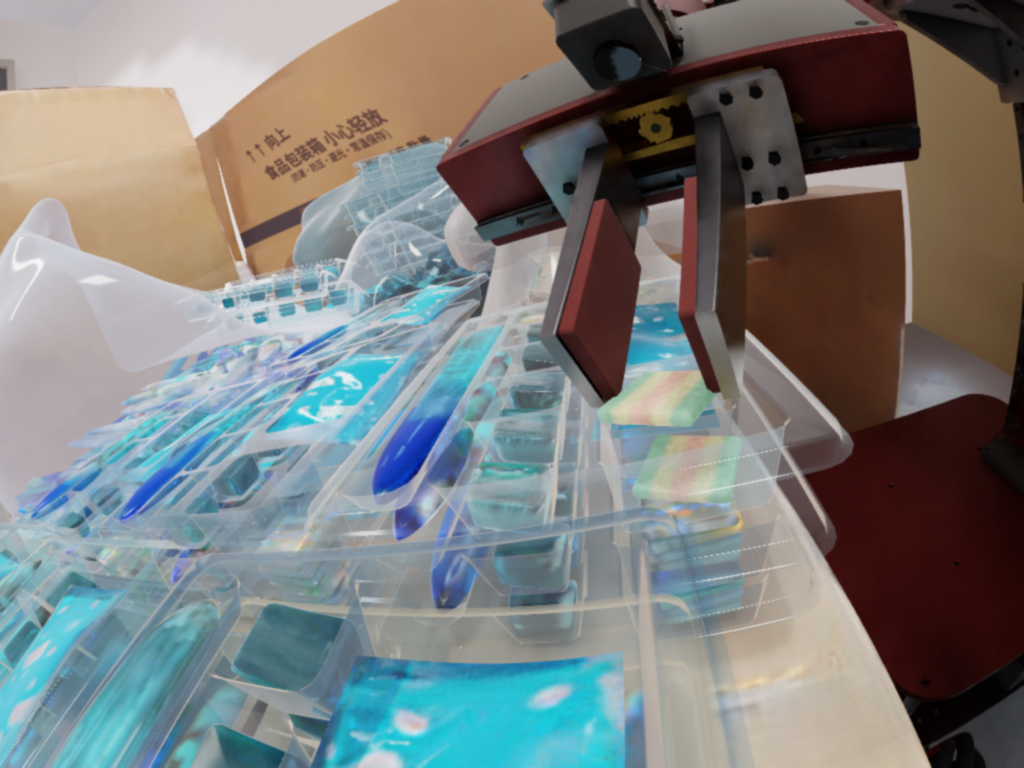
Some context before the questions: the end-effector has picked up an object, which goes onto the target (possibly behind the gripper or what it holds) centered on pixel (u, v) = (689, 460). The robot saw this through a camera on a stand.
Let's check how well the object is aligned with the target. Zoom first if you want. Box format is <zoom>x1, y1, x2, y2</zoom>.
<zoom>530, 320, 790, 580</zoom>
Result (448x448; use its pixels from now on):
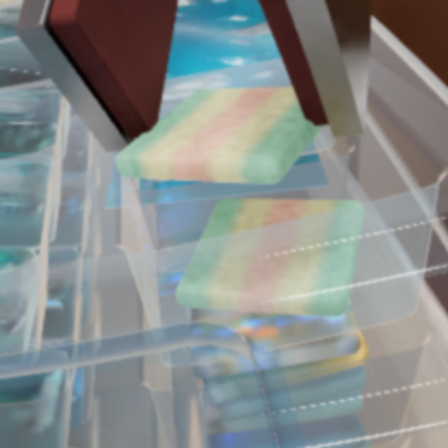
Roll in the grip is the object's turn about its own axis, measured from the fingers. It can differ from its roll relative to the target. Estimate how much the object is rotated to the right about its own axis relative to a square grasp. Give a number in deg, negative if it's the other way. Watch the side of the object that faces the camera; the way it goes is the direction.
-11
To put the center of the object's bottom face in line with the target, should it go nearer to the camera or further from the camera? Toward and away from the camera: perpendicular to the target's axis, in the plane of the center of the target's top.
nearer
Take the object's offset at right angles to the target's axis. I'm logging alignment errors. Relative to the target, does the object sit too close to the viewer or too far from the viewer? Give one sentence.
It sits too far from the viewer.
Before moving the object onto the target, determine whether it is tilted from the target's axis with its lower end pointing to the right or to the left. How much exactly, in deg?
right, 3°
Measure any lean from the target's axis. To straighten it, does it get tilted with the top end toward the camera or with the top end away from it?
Top toward
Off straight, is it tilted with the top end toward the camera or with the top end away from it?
Top away
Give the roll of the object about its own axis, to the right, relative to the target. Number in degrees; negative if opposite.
-12
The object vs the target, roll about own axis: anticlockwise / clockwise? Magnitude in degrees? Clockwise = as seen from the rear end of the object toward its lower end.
clockwise, 12°
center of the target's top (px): [275, 242]
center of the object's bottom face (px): [234, 141]
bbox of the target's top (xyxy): [171, 195, 365, 301]
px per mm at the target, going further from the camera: 4.5
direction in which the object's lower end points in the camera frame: [0.28, 0.92, 0.26]
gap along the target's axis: 14 mm
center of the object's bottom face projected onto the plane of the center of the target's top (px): [246, 241]
